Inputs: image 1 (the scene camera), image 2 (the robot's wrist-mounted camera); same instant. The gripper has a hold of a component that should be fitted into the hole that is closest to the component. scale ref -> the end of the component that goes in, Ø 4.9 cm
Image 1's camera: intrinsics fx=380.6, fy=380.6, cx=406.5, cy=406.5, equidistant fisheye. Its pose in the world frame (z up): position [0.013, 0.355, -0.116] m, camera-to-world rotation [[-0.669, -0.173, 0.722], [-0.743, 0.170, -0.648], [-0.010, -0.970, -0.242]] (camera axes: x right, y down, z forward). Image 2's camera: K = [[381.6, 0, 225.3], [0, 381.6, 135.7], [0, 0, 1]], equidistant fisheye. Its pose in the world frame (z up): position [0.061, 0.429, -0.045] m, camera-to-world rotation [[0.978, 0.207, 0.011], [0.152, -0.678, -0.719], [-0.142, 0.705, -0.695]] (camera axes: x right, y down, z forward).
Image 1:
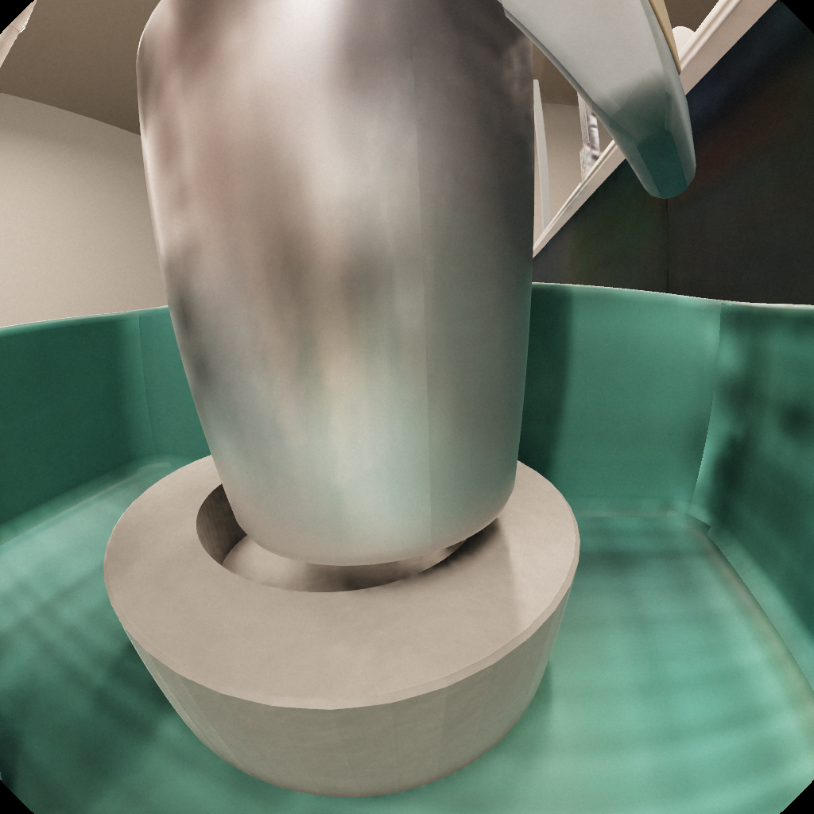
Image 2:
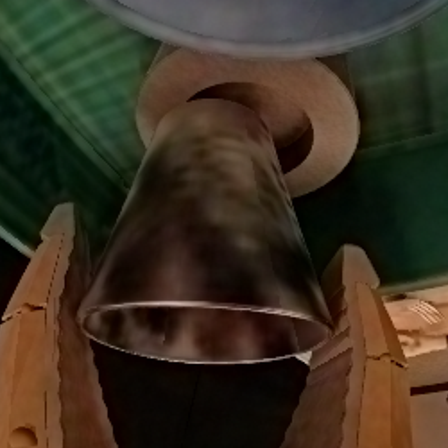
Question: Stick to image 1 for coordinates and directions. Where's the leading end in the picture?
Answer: (374, 500)

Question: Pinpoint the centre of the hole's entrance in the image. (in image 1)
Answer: (335, 498)

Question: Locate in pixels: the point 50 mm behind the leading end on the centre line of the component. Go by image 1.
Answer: (342, 195)

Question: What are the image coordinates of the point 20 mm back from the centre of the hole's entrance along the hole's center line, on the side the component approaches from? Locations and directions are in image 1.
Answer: (327, 396)

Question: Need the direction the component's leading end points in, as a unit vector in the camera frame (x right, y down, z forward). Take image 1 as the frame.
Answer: [0.10, 0.98, 0.15]

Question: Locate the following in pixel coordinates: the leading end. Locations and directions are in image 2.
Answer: (212, 139)

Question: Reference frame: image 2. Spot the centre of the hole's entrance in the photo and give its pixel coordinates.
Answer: (244, 137)

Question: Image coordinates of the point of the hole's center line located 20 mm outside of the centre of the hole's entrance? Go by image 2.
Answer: (238, 176)

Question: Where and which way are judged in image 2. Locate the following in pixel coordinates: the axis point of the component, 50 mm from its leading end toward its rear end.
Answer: (207, 258)

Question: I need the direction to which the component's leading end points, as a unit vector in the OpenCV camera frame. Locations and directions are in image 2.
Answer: [0.01, -0.72, 0.69]

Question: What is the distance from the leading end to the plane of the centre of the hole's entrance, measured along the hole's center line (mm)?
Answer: 4.3 mm

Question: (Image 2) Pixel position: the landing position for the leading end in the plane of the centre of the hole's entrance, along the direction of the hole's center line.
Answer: (214, 131)

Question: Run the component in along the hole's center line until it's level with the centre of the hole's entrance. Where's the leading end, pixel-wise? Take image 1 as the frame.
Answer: (376, 522)

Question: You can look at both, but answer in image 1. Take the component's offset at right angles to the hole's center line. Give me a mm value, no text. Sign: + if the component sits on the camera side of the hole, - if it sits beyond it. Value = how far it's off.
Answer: 9.8

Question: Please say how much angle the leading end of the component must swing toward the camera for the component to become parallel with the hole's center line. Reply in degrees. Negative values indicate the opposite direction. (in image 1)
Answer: -6

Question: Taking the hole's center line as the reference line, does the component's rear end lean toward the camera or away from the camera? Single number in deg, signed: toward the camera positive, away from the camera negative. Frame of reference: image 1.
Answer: -6

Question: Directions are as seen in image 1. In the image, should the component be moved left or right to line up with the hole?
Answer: Left

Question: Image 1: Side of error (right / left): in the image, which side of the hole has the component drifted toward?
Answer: Right

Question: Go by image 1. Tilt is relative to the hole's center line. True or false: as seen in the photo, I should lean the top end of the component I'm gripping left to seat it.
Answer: False

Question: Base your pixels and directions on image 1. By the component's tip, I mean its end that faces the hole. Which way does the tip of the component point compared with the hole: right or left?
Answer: Right
